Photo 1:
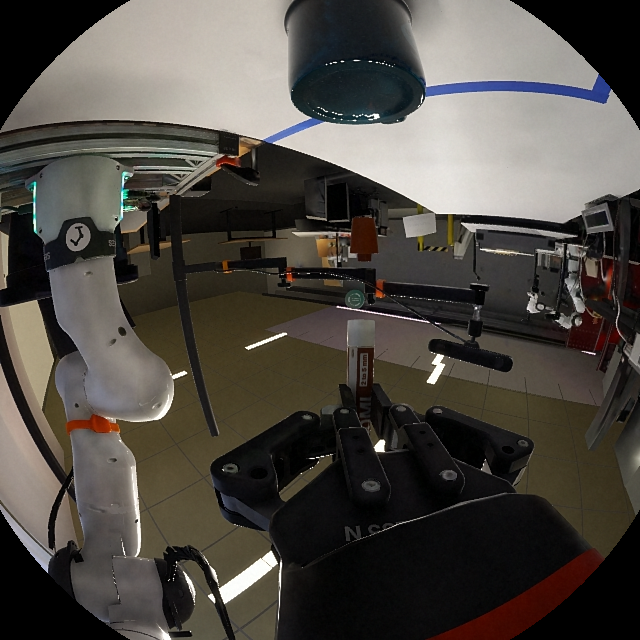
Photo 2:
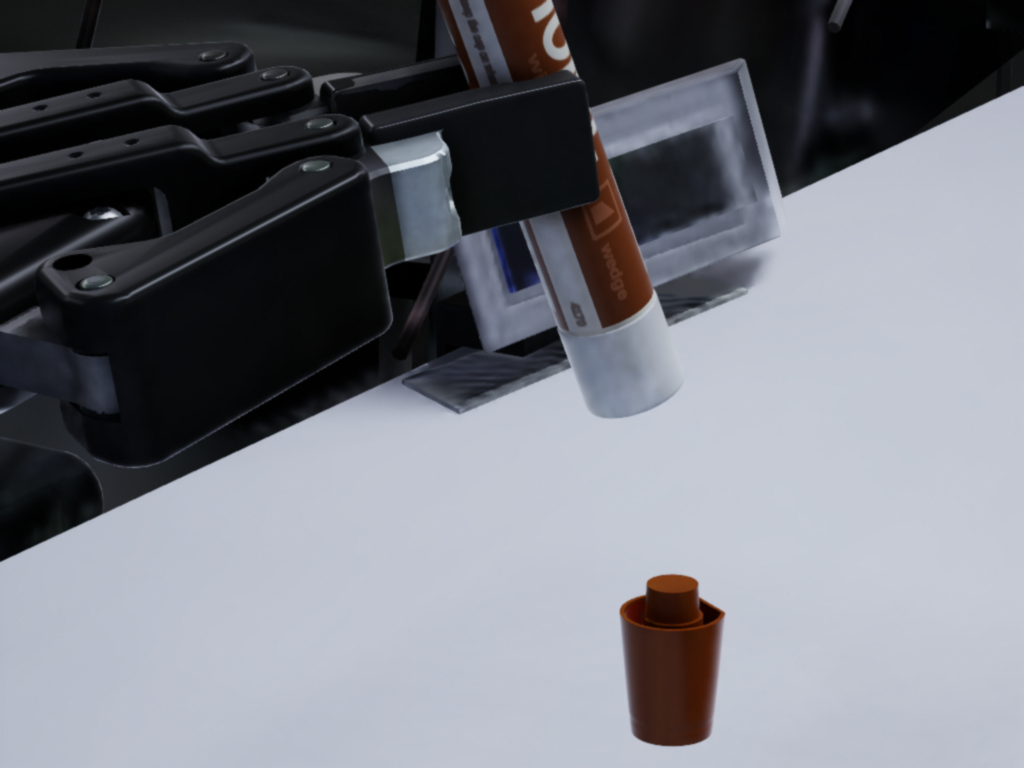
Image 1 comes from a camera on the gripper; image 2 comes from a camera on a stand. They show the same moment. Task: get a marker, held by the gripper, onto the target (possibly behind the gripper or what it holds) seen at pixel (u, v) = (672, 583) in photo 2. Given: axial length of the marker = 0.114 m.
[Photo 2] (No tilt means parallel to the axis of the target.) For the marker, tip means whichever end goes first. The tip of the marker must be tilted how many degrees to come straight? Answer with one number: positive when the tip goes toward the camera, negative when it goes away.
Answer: +11°
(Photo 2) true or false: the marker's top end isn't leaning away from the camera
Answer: true
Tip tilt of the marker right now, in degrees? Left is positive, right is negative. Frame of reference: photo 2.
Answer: -18°
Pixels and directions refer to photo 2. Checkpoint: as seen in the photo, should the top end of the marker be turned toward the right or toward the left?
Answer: right
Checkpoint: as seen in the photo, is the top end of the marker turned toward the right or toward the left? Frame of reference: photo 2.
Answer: left
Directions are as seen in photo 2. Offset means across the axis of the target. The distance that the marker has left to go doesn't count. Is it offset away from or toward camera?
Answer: Toward
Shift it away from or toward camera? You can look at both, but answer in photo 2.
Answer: Away
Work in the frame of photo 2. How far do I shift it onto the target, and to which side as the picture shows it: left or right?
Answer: 6.5 mm to the right
